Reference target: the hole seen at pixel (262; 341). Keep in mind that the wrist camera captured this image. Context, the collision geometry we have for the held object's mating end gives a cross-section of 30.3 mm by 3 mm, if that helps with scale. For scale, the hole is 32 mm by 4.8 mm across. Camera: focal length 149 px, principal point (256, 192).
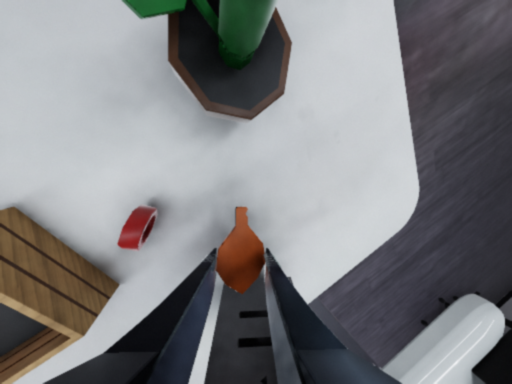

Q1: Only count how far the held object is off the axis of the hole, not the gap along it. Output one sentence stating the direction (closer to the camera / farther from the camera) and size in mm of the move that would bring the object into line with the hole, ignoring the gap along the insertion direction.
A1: Move it 11 mm closer to the camera.
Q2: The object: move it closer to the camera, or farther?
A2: Closer
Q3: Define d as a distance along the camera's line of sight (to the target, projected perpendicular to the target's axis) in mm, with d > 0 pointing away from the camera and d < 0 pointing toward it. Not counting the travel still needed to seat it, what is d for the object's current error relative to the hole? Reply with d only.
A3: 11
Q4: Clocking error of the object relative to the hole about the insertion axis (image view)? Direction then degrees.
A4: CCW 17 deg
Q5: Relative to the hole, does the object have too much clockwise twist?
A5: No.
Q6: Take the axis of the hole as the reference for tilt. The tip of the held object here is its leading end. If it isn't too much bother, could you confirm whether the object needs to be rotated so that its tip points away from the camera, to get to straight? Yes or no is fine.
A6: Yes
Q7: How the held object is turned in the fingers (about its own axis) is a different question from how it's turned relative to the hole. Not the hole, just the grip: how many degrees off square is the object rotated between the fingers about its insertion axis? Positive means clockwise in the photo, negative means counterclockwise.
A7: -18°
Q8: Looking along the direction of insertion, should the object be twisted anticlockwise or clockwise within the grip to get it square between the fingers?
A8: clockwise
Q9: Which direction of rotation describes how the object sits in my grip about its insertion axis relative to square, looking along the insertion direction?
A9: Counterclockwise
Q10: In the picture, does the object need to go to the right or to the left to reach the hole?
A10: It needs to go to the right.
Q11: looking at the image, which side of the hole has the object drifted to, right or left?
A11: left
